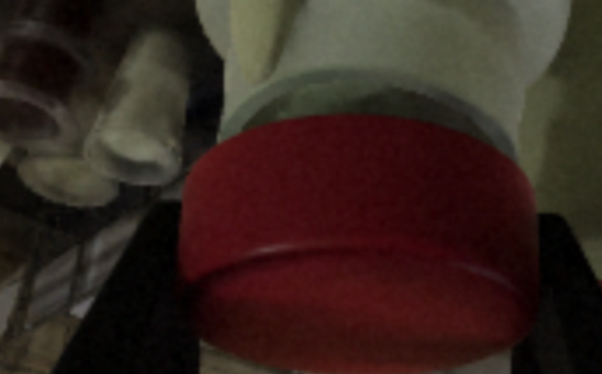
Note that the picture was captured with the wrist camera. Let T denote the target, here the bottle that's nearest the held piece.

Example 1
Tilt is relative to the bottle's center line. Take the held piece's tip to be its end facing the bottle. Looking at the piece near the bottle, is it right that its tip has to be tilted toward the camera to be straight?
No

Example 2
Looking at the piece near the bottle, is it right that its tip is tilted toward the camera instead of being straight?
Yes

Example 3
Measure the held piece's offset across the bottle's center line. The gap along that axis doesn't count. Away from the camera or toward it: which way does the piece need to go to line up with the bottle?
toward

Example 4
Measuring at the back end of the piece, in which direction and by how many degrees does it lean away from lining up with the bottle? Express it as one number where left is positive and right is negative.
-3°

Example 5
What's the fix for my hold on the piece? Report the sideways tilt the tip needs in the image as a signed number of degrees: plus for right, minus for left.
3°
